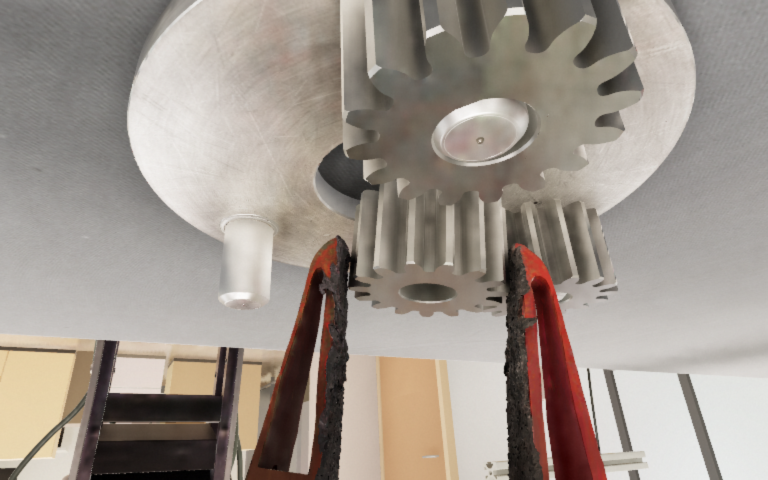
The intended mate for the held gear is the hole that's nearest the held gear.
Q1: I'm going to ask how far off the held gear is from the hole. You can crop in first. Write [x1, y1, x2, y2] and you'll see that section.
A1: [200, 0, 610, 410]
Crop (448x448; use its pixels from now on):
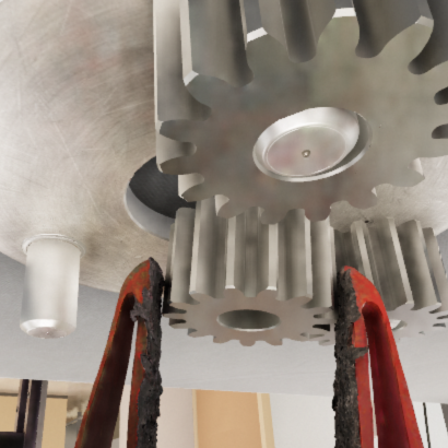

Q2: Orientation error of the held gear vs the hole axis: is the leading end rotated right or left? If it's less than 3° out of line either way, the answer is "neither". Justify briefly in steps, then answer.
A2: Leading end at [250, 231]
20 mm back along its center line: [249, 301]
If it were straight, that would be at [258, 301]
The difference has a component of 8.8 px left
At about 4.04 px/mm, that's 8.8 / 4.04 = 2.2 mm
Its back end leans asin(2.2 / 20) = 6° that way, so its leading end points right
=> Right

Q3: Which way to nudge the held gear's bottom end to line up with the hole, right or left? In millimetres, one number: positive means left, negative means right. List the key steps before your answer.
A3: Leading end at [250, 231], hole at [227, 201]
Gap along the axis ≈ 4.0 mm
Pushed straight in, it lands at [249, 218]
Its miss has a component of 20.4 px right
Scale that way ≈ 3.85 px/mm
Offset = 20.4 / 3.85 = 5.3 mm
=> 5.3

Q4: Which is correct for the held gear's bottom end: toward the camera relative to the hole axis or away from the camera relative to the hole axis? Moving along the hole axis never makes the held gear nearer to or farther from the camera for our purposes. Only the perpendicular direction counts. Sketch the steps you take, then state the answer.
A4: Leading end at [250, 231], hole at [227, 201]
Gap along the axis ≈ 4.0 mm
Pushed straight in, it lands at [249, 218]
Its miss has a component of 18.8 px away from the camera
Scale that way ≈ 1.96 px/mm
Offset = 18.8 / 1.96 = 9.6 mm
=> Away

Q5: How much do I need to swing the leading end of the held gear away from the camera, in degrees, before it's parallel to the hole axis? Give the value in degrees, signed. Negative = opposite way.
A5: -2

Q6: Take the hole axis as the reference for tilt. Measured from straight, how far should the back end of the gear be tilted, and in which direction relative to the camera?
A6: 2°, away from the camera
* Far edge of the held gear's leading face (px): [252, 265]
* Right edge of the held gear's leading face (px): [332, 230]
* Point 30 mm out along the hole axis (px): [236, 314]
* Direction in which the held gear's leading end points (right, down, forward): [0.06, -0.90, 0.43]
